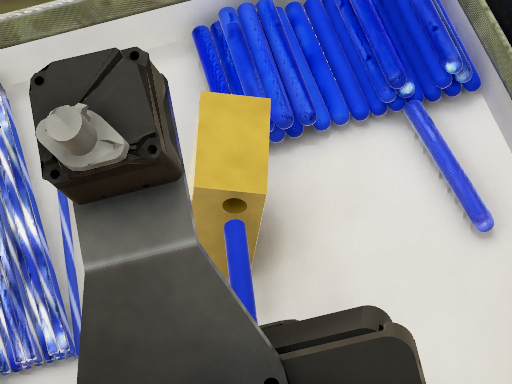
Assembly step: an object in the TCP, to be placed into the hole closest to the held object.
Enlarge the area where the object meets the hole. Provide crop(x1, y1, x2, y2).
crop(160, 170, 320, 330)
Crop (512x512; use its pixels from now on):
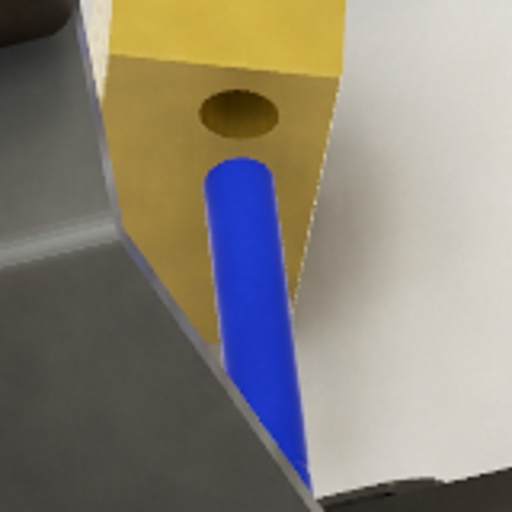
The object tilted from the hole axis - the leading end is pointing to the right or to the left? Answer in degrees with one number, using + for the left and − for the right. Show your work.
Leading end at (238, 178)
20 mm back along its center line: (258, 351)
If it were straight, that would be at (228, 356)
The difference has a component of 30.3 px to the right
At about 11.2 px/mm, that's 30.3 / 11.2 = 2.7 mm
Its rear end leans asin(2.7 / 20) = 8° that way, so its leading end points to the left
So: +8
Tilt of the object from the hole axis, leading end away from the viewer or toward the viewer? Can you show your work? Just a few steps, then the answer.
Leading end at (238, 178)
20 mm back along its center line: (258, 351)
If it were straight, that would be at (228, 356)
The difference has a component of 4.6 px toward the viewer
At about 6.52 px/mm, that's 4.6 / 6.52 = 0.7 mm
Its rear end leans asin(0.7 / 20) = 2° that way, so its leading end points away from the viewer
So: away
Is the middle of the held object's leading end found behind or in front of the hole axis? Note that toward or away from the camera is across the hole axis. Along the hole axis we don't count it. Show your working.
Leading end at (238, 178), hole at (239, 114)
Gap along the axis ≈ 6.2 mm
Pushed straight in, it lands at (240, 125)
Its miss has a component of 10.8 px away from the viewer
Scale that way ≈ 6.68 px/mm
Offset = 10.8 / 6.68 = 1.6 mm
So: behind
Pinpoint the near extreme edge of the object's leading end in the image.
(239, 155)
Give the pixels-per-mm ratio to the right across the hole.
10.9
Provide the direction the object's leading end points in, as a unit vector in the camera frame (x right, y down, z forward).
[-0.10, -0.76, 0.64]
